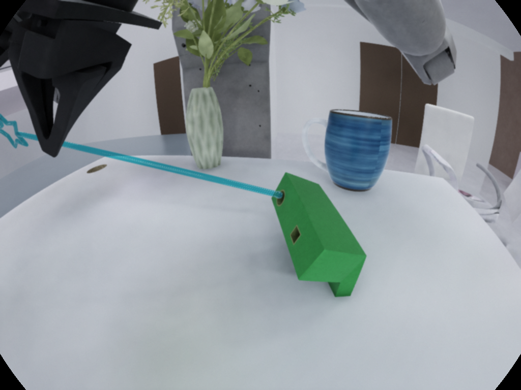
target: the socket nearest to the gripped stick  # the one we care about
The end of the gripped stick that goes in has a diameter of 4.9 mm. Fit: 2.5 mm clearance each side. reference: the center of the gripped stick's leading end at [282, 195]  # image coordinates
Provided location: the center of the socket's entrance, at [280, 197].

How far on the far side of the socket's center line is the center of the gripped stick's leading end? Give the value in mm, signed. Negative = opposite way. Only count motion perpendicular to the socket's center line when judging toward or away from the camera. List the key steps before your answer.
Leading end at [282, 195], socket at [280, 197]
Gap along the axis ≈ 0.8 mm
Pushed straight in, it lands at [283, 195]
Its miss has a component of 1.7 px closer to the camera
Scale that way ≈ 0.64 px/mm
Offset = 1.7 / 0.64 = 2.7 mm
Answer: -2.7
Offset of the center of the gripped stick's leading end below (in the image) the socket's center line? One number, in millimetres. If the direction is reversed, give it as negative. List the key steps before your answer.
Leading end at [282, 195], socket at [280, 197]
Gap along the axis ≈ 0.8 mm
Pushed straight in, it lands at [283, 195]
Its miss has a component of 2.6 px up in the image
Scale that way ≈ 1.47 px/mm
Offset = 2.6 / 1.47 = 1.8 mm
Answer: -1.8
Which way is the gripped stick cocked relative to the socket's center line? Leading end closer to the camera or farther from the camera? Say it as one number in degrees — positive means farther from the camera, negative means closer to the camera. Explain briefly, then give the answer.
If it were straight, the gripped stick would be seen about 64° from end-on
It's seen about 66° from end-on
Its tail end leans 66 - 64 = 2° farther from the camera, so its leading end points closer to the camera
Answer: -2
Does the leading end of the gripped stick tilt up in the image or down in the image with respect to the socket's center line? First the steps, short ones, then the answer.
Leading end at [282, 195]
50 mm back along its center line: [208, 177]
If it were straight, that would be at [209, 173]
The difference has a component of 4.1 px down in the image
At about 1.65 px/mm, that's 4.1 / 1.65 = 2.5 mm
Its tail end leans asin(2.5 / 50) = 3° that way, so its leading end points up in the image
Answer: up
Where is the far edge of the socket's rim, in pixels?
[277, 197]
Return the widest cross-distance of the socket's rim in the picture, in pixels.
14
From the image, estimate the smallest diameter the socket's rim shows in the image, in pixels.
6
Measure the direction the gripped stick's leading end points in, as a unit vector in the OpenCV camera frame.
[0.92, 0.22, 0.31]
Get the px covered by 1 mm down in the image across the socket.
1.5
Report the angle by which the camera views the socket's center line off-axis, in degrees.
65
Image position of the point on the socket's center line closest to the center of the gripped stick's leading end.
[279, 197]
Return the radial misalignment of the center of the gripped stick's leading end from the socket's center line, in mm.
3.2
